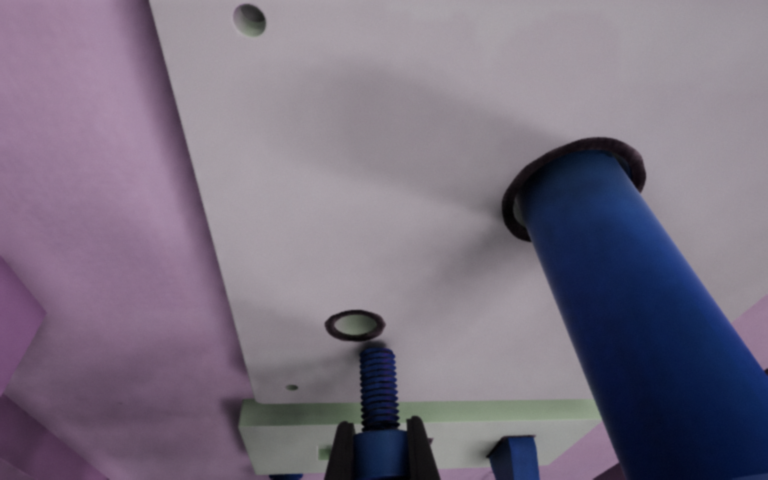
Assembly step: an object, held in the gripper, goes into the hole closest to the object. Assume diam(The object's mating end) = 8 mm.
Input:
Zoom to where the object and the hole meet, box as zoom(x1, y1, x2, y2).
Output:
zoom(240, 230, 490, 480)
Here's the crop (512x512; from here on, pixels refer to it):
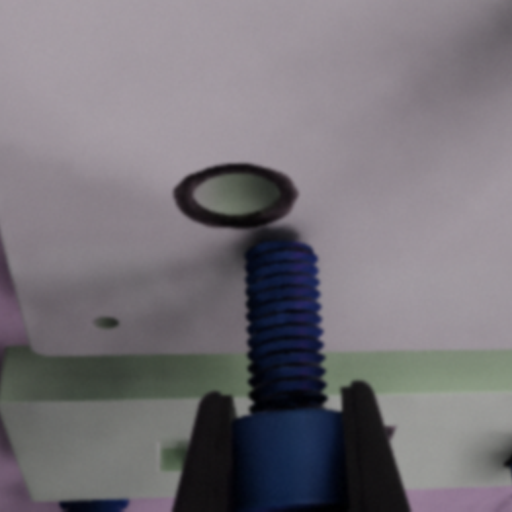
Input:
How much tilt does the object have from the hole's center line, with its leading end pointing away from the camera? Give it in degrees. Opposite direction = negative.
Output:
-9
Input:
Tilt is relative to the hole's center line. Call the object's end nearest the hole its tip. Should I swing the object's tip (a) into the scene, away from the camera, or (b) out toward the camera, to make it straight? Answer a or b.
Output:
a
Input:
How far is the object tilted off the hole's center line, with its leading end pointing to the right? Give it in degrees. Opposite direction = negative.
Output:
0
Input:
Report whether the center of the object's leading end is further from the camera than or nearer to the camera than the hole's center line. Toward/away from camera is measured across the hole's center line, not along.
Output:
further
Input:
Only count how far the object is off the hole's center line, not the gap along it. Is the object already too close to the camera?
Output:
No
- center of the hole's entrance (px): (236, 197)
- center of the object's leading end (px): (281, 253)
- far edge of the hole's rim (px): (238, 220)
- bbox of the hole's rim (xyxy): [193, 173, 280, 220]
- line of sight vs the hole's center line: 58 degrees
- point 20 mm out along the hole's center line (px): (239, 394)
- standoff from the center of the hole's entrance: 1.8 mm
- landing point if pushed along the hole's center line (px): (280, 238)
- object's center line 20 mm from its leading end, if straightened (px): (291, 446)
